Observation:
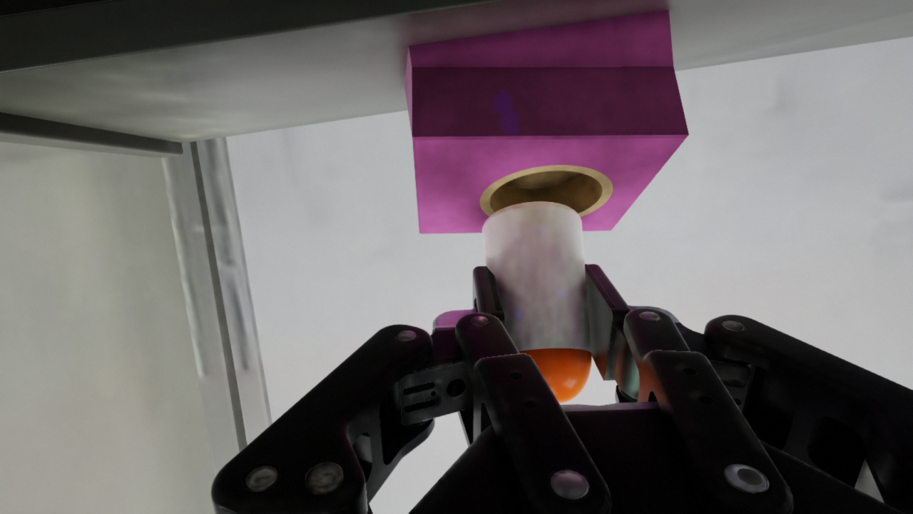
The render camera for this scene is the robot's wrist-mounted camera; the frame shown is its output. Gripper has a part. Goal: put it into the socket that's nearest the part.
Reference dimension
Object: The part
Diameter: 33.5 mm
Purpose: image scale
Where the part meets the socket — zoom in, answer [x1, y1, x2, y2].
[340, 60, 710, 430]
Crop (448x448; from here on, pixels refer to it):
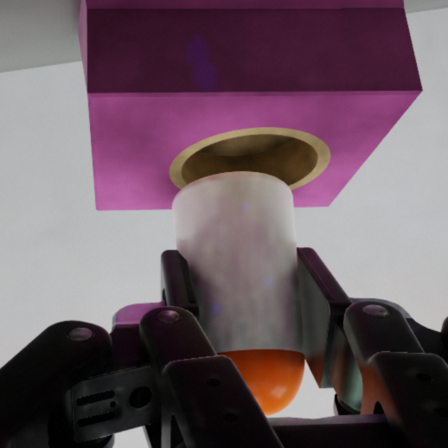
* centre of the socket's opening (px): (248,168)
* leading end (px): (230,194)
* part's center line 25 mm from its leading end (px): (238,279)
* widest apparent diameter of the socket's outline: 137 px
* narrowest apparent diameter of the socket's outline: 60 px
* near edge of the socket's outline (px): (246,135)
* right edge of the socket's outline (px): (317,160)
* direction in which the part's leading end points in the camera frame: [-0.03, -0.93, 0.36]
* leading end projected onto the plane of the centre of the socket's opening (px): (229,182)
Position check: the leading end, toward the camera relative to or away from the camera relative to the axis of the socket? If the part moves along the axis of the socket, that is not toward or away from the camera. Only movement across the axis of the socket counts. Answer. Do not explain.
away
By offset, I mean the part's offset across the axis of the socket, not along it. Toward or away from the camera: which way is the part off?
Away from the camera
